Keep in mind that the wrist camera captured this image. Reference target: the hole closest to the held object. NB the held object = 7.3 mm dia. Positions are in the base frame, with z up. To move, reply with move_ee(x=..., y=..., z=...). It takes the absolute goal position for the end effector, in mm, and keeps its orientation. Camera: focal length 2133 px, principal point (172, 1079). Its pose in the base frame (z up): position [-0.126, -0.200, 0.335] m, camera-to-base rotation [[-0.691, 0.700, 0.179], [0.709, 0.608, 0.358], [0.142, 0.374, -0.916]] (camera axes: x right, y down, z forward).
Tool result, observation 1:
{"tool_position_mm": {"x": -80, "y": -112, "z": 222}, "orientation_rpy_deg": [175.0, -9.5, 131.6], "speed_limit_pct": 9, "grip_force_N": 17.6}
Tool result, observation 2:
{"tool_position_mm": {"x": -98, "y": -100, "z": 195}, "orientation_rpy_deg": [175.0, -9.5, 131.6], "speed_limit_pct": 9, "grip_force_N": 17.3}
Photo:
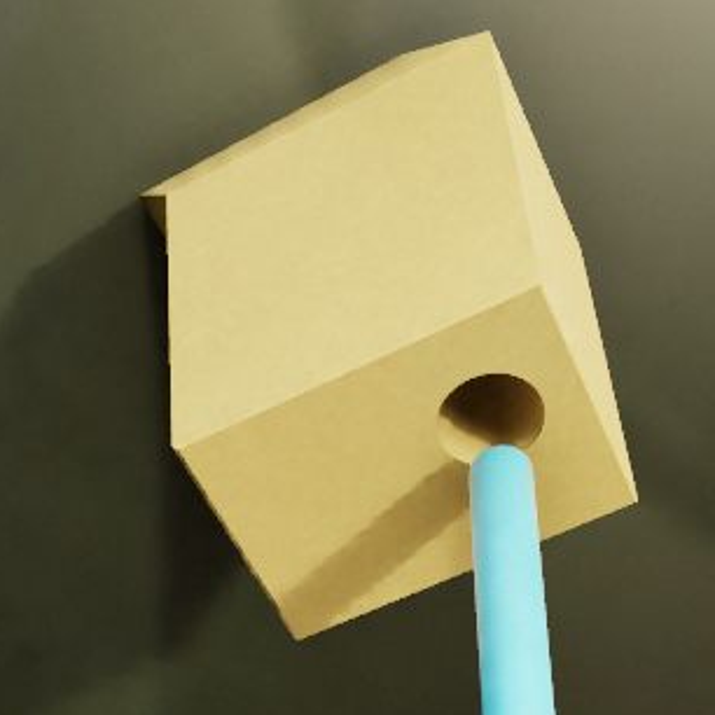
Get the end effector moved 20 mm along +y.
move_ee(x=-98, y=-80, z=195)
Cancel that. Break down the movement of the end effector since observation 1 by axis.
{"x": -18, "y": 12, "z": -27}
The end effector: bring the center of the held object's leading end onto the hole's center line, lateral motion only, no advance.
move_ee(x=-99, y=-104, z=197)
